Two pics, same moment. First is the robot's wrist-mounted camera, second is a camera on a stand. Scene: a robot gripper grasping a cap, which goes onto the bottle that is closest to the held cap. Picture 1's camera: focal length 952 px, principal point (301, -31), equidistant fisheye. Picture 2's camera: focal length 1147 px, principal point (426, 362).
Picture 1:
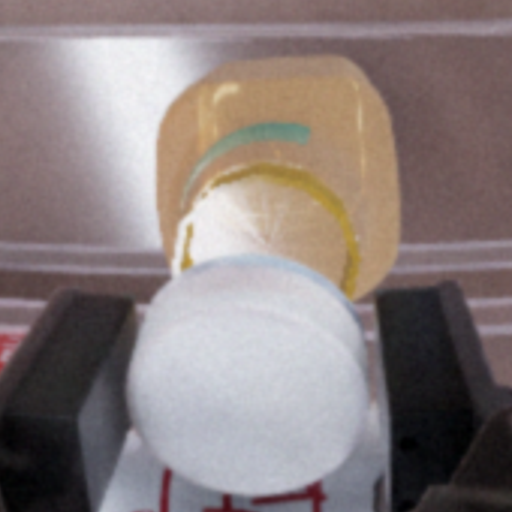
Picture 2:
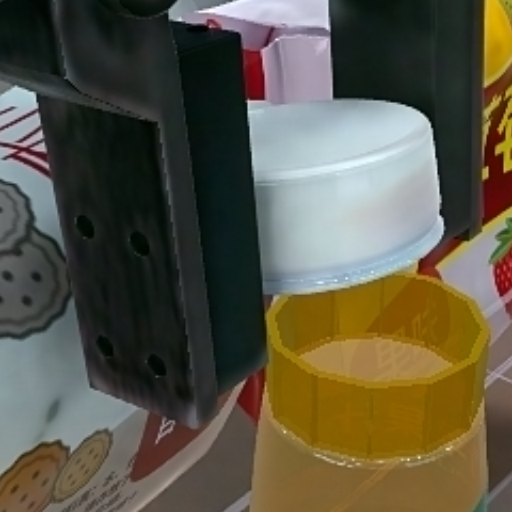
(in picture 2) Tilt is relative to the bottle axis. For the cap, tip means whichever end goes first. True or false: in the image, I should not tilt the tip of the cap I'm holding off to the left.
False
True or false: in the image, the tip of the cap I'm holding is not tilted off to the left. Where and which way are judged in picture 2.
True
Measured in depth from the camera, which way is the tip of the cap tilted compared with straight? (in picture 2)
Toward the camera
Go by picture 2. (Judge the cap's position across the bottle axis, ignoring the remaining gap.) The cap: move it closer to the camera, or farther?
Closer
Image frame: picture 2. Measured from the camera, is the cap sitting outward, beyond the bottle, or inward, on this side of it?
Outward
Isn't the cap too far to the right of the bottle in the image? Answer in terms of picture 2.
No
